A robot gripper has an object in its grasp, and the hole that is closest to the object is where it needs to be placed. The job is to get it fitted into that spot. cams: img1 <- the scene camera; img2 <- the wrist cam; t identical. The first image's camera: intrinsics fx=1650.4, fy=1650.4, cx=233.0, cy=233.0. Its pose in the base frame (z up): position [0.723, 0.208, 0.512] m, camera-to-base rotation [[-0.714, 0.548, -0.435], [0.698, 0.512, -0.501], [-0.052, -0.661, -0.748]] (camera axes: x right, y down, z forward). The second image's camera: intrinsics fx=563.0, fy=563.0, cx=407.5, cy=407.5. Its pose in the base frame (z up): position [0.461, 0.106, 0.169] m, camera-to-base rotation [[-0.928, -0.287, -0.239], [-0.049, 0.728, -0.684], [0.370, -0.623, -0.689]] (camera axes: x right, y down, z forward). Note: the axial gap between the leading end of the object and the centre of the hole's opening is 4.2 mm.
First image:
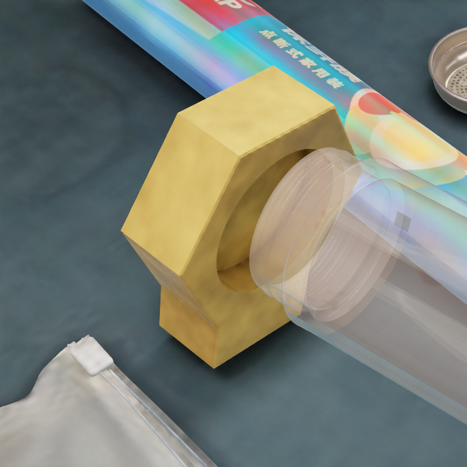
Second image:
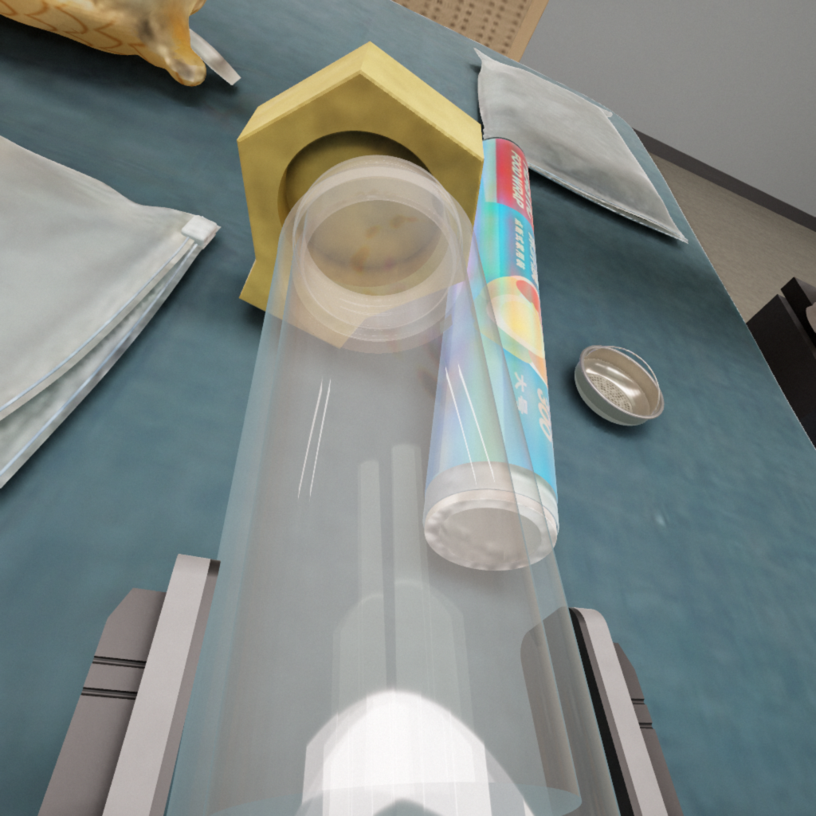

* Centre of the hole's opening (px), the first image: (276, 221)
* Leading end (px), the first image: (299, 218)
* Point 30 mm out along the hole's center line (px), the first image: (336, 264)
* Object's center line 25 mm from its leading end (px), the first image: (353, 248)
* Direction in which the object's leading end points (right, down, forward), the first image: [-0.76, -0.44, 0.48]
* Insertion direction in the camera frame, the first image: [-0.70, -0.51, 0.50]
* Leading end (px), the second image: (377, 234)
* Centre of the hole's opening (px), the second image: (360, 217)
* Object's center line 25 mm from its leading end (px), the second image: (379, 273)
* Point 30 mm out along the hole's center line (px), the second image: (351, 262)
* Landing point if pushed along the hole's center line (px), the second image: (378, 228)
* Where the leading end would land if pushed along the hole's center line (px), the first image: (290, 213)
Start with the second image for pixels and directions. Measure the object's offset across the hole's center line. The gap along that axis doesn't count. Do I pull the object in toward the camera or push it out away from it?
Pull it in toward the camera, 2.8 mm.
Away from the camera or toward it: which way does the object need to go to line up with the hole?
toward
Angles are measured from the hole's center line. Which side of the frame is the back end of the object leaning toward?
Right
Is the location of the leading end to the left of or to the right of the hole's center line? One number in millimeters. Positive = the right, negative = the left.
7.3
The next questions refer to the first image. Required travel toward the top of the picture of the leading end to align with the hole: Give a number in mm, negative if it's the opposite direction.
-5.6
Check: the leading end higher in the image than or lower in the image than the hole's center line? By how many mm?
5.6 mm higher
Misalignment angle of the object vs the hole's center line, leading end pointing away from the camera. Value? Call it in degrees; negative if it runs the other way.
-1
